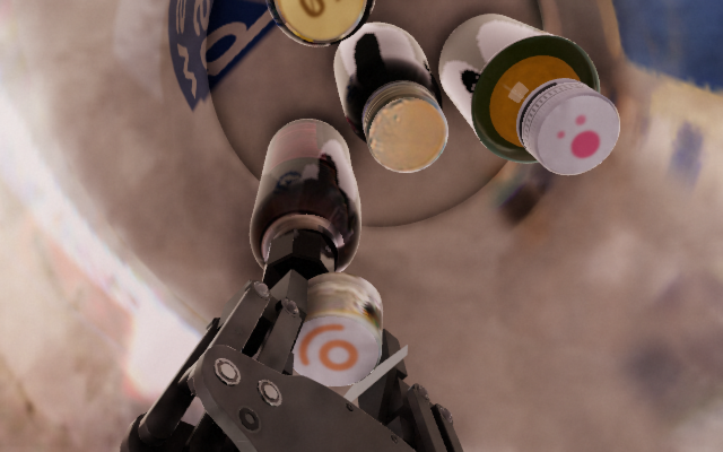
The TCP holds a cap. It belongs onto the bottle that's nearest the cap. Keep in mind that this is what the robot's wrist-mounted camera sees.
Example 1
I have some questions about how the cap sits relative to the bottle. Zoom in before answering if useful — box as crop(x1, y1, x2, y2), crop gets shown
crop(210, 220, 430, 440)
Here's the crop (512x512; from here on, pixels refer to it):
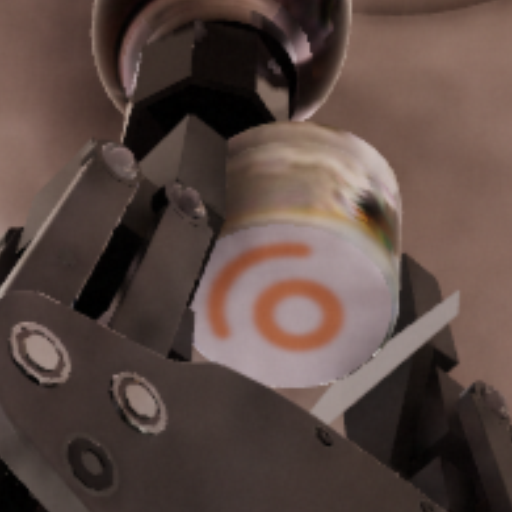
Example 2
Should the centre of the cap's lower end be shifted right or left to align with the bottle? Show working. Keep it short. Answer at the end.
Leading end at (294, 211), bottle at (203, 148)
Gap along the axis ≈ 12.5 mm
Pushed straight on, it lands at (292, 161)
Its miss has a component of 89.5 px right
Scale that way ≈ 6.46 px/mm
Offset = 89.5 / 6.46 = 13.9 mm
Answer: Left
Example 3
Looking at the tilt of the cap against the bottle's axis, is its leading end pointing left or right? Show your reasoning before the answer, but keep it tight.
Leading end at (294, 211)
20 mm back along its center line: (287, 302)
If it were straight, that would be at (296, 305)
The difference has a component of 9.2 px left
At about 7.53 px/mm, that's 9.2 / 7.53 = 1.2 mm
Its rear end leans asin(1.2 / 20) = 3° that way, so its leading end points right
Answer: Right
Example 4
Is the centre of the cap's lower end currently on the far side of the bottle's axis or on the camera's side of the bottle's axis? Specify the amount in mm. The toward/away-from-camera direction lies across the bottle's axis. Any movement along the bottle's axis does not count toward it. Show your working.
Leading end at (294, 211), bottle at (203, 148)
Gap along the axis ≈ 12.5 mm
Pushed straight on, it lands at (292, 161)
Its miss has a component of 11.0 px away from the camera
Scale that way ≈ 5.33 px/mm
Offset = 11.0 / 5.33 = 2.1 mm
Answer: 2.1 mm to the far side
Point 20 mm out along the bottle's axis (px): (196, 231)
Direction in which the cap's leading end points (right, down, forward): [0.00, -0.46, 0.89]
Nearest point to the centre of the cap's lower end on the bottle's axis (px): (199, 198)
